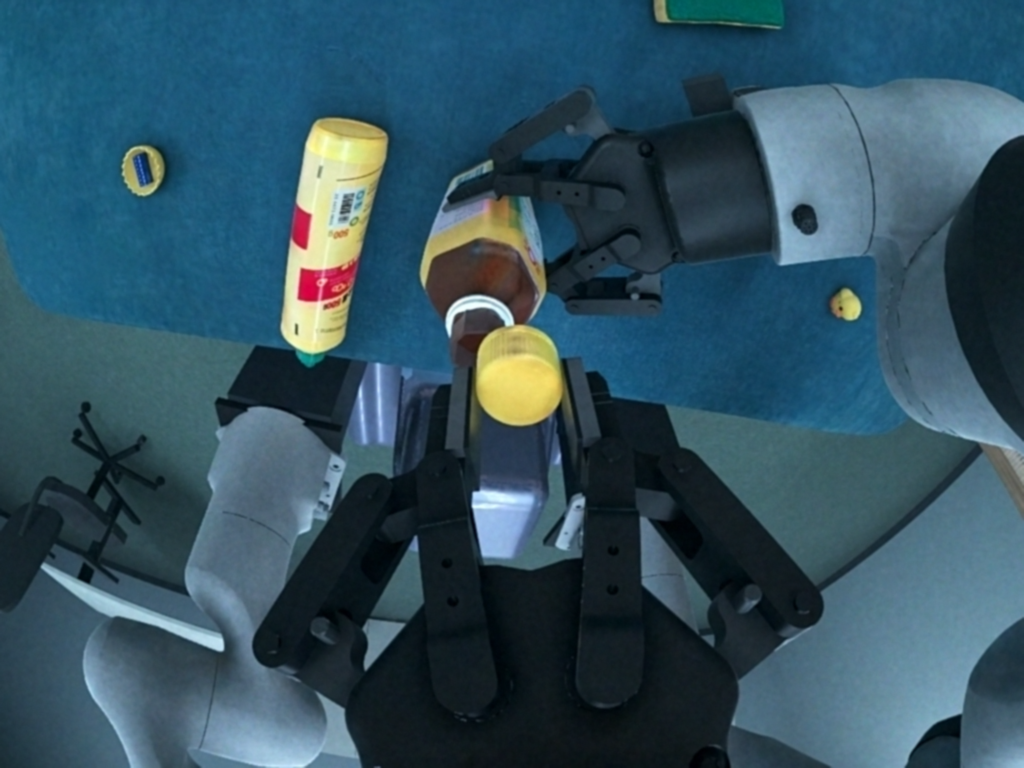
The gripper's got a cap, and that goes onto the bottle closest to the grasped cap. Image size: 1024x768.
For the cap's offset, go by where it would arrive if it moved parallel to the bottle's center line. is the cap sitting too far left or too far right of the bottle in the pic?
too far right

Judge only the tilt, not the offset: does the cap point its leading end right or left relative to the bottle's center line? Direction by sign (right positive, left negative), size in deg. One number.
+1

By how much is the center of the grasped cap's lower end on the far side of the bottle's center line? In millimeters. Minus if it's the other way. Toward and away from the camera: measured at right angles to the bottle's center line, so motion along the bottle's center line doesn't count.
-11.4

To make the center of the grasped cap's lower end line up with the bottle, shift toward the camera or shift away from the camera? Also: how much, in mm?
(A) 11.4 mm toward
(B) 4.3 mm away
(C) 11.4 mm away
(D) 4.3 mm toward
C

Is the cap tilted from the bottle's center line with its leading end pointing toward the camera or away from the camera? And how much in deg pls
away, 6 degrees

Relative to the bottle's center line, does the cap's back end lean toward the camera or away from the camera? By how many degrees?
toward, 6 degrees
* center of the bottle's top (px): (477, 353)
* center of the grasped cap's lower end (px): (516, 361)
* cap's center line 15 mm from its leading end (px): (517, 385)
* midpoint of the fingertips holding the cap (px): (520, 394)
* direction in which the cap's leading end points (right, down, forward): [-0.02, -0.59, 0.81]
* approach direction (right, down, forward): [-0.02, -0.68, 0.74]

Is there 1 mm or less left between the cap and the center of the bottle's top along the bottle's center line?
no
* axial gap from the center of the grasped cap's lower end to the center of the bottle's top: 18.5 mm
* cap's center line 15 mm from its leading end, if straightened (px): (518, 389)
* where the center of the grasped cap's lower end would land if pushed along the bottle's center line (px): (515, 330)
